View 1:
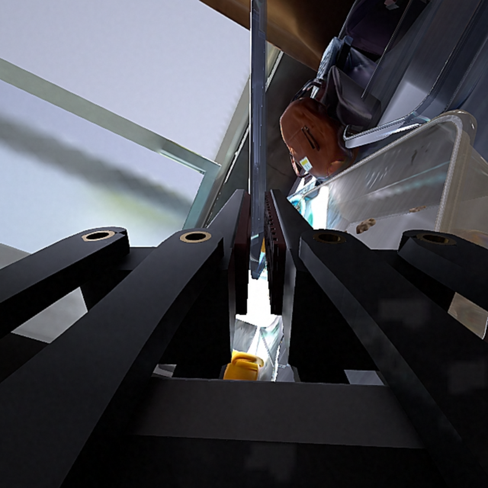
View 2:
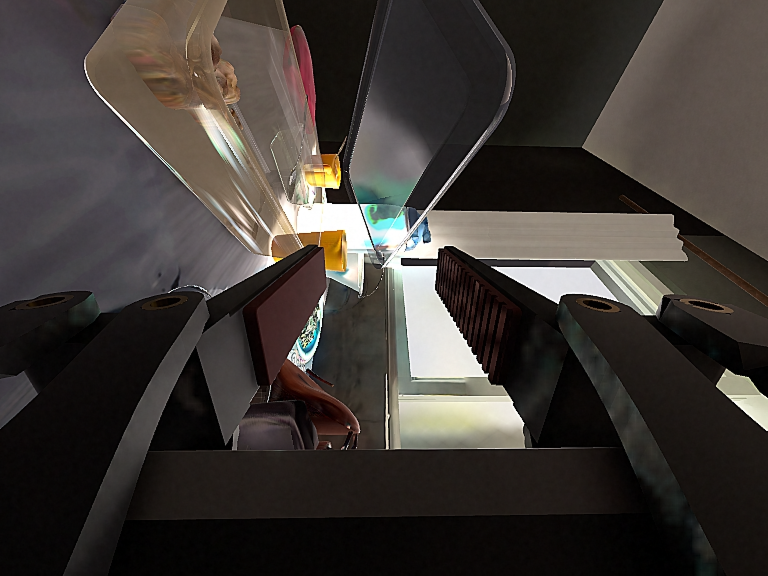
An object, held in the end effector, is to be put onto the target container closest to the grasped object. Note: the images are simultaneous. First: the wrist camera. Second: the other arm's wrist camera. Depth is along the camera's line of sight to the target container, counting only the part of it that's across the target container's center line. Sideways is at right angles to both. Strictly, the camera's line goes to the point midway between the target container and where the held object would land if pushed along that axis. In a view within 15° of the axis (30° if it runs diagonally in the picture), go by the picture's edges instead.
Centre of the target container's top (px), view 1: (327, 236)
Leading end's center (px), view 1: (261, 187)
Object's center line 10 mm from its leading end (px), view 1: (251, 187)
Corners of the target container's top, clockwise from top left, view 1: (299, 196), (478, 91), (414, 361), (263, 297)
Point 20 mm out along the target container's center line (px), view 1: (312, 229)
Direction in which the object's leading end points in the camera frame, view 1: [1.00, 0.01, -0.05]
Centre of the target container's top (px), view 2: (297, 151)
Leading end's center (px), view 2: (383, 149)
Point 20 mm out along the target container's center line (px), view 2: (315, 151)
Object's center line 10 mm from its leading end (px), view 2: (392, 149)
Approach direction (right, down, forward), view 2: [-1.00, -0.01, -0.03]
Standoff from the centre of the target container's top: 94.2 mm
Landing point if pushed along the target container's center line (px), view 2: (291, 147)
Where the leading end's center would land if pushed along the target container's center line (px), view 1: (338, 224)
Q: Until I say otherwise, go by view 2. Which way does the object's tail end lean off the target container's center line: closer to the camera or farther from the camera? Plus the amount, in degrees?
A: Farther, 26 degrees
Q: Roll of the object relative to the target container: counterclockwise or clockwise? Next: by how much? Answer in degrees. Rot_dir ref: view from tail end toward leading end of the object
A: Counterclockwise, 3 degrees
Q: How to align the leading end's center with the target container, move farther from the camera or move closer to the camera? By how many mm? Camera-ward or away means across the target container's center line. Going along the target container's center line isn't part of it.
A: Farther, 18.5 mm
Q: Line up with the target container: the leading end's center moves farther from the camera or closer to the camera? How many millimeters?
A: Farther, 18.5 mm
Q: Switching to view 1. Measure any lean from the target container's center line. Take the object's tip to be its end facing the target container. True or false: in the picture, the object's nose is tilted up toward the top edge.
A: True
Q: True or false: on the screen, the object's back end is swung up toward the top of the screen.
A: False
